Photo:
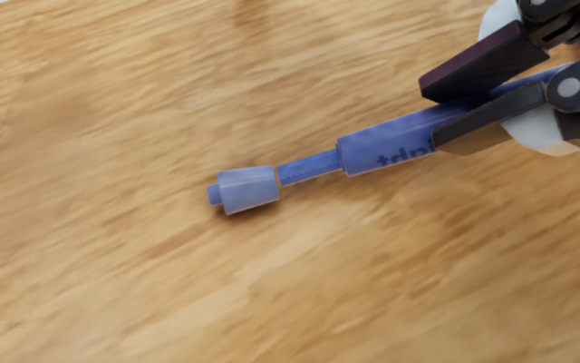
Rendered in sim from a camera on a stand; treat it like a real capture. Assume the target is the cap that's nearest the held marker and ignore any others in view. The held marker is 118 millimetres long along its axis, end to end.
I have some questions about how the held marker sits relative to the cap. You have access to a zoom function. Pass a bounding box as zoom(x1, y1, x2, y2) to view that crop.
zoom(260, 140, 360, 240)
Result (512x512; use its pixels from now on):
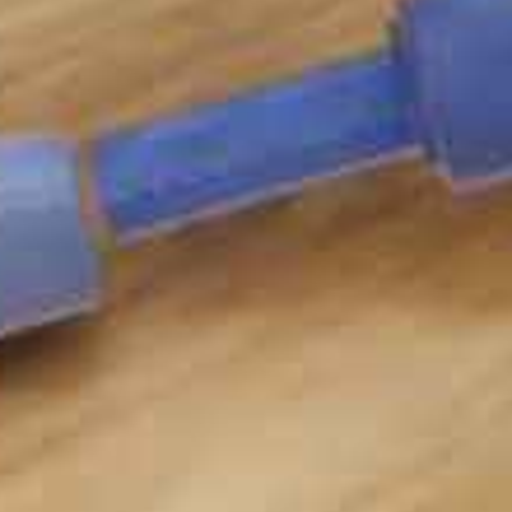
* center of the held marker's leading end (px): (103, 189)
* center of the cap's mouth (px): (80, 217)
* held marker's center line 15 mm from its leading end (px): (282, 134)
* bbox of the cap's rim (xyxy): [63, 137, 97, 297]
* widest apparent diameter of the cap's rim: 163 px
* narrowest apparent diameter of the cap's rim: 6 px
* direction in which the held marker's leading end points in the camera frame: [-0.95, 0.29, 0.11]
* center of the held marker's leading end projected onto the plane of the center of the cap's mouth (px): (77, 194)
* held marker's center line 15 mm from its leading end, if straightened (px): (284, 152)
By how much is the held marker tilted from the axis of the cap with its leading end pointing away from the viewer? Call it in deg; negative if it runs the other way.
10.4
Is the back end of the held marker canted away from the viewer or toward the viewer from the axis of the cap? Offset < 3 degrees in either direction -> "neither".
toward
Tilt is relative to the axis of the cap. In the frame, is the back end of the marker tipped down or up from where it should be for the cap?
up
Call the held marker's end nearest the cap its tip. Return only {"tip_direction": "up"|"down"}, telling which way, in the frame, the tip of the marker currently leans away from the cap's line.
{"tip_direction": "down"}
